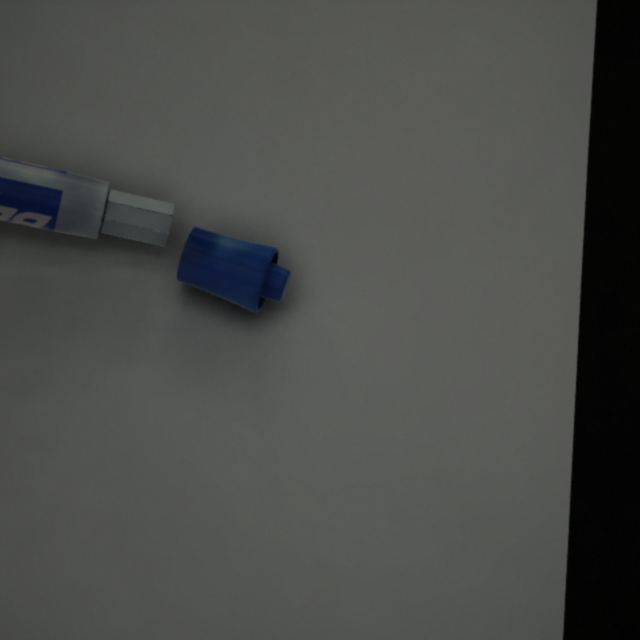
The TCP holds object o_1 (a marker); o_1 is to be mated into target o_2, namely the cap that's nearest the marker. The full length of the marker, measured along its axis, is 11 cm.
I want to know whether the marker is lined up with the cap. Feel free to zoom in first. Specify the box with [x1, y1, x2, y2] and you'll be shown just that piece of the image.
[10, 100, 260, 350]
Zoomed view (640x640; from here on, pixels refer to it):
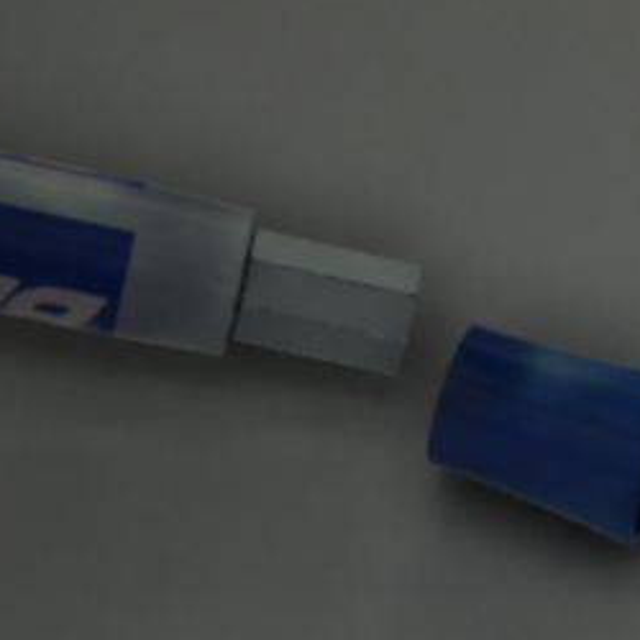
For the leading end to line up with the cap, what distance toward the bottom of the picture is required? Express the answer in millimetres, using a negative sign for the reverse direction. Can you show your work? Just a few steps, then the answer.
Leading end at (407, 320), cap at (453, 394)
Gap along the axis ≈ 7.6 mm
Pushed straight in, it lands at (473, 341)
Its miss has a component of 56.2 px toward the top of the picture
Scale that way ≈ 9.26 px/mm
Offset = 56.2 / 9.26 = 6.1 mm
Answer: +6.1
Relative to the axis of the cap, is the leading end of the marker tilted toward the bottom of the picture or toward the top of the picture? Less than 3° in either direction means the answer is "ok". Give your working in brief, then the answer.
Leading end at (407, 320)
30 mm back along its center line: (134, 260)
If it were straight, that would be at (149, 235)
The difference has a component of 28.6 px toward the bottom of the picture
At about 9.25 px/mm, that's 28.6 / 9.25 = 3.1 mm
Its tail end leans asin(3.1 / 30) = 6° that way, so its leading end points toward the top of the picture
Answer: Up
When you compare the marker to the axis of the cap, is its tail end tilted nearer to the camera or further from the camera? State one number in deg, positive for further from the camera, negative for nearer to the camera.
-14
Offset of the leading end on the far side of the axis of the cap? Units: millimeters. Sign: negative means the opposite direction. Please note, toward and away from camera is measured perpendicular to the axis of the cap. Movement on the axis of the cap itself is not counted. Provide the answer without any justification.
+1.9
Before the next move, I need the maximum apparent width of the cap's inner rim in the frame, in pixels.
132 px
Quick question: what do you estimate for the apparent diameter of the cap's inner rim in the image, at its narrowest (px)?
23 px
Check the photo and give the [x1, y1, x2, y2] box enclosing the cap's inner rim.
[429, 331, 476, 456]
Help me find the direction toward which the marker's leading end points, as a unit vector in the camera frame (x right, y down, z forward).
[0.97, 0.21, 0.14]
